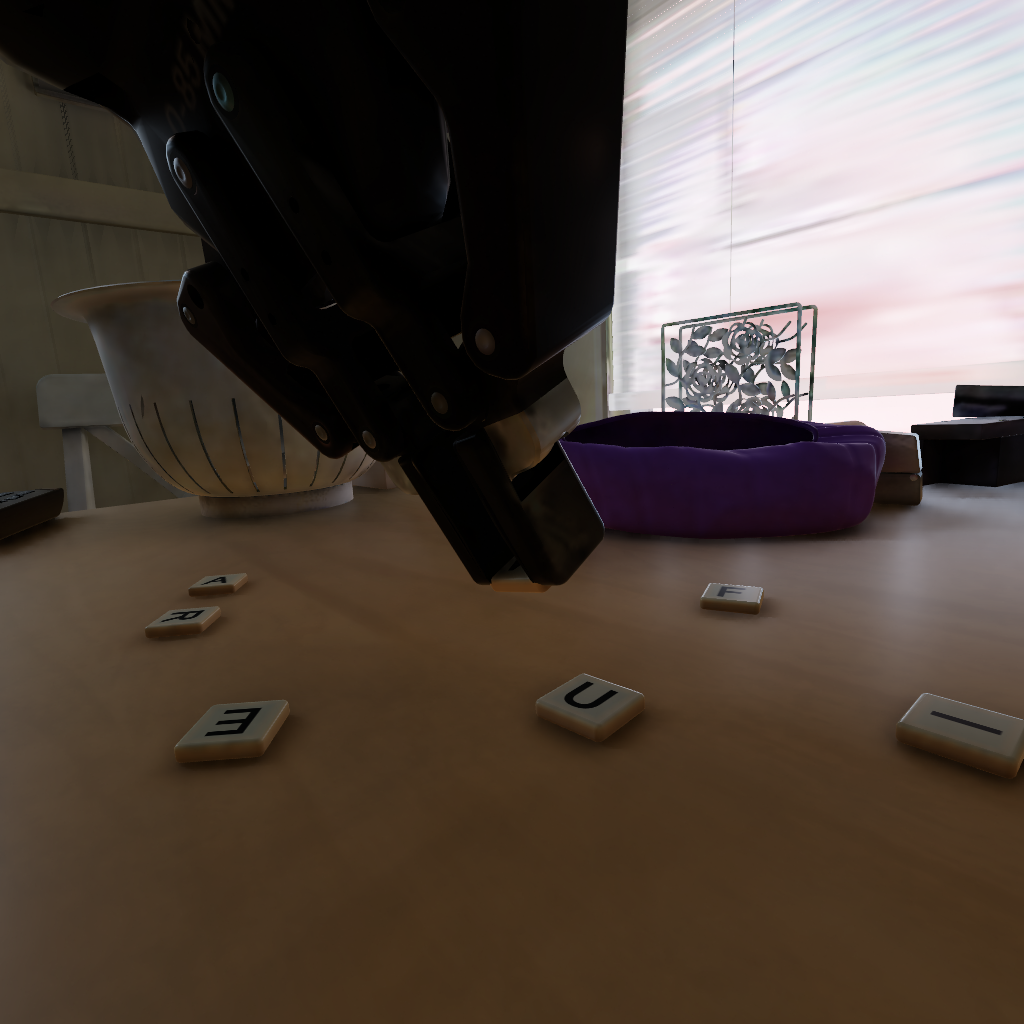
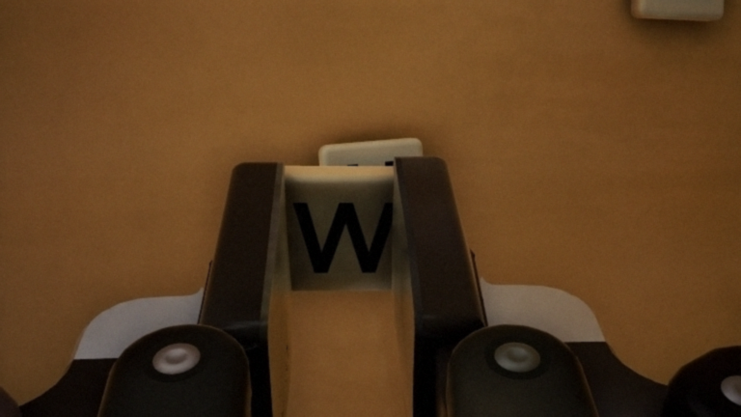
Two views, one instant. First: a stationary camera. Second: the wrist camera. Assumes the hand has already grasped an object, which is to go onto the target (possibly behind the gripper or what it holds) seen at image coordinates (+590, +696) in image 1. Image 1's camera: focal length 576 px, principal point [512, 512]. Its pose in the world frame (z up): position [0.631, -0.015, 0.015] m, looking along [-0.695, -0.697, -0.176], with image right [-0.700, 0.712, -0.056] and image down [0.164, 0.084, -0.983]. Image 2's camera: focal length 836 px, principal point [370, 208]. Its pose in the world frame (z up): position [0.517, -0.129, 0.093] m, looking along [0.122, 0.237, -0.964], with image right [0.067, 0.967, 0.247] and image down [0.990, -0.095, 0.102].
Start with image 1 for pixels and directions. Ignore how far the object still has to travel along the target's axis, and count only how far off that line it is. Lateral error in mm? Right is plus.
-9.9 mm

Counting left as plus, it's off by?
9.9 mm

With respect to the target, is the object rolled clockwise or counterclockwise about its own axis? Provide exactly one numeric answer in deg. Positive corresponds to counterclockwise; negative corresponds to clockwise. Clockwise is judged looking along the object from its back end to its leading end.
-2.2

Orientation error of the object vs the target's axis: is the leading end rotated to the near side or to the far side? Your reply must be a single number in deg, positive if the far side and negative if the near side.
9.4

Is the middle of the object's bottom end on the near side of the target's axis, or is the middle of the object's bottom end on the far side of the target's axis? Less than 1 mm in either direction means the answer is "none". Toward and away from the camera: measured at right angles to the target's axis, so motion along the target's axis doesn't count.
Far side

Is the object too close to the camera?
No.

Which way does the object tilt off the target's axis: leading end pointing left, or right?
Right

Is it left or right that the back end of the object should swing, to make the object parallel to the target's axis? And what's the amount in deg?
23.3° right
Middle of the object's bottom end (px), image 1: [542, 570]
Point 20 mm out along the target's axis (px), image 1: [587, 614]
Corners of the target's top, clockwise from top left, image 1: [532, 699], [582, 670], [647, 693], [599, 728]
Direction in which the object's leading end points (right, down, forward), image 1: [0.46, 0.85, 0.27]
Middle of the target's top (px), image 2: [376, 194]
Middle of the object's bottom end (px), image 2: [342, 222]
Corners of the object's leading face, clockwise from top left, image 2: [274, 163], [411, 163], [404, 277], [278, 278]
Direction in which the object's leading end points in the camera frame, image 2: [-0.05, -0.48, 0.88]
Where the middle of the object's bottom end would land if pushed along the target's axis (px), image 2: [307, 203]
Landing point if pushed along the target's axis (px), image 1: [547, 681]

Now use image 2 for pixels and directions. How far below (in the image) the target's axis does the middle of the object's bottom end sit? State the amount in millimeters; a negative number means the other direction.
1.4

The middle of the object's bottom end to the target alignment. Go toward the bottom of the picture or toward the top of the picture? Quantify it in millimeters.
1.4 mm up
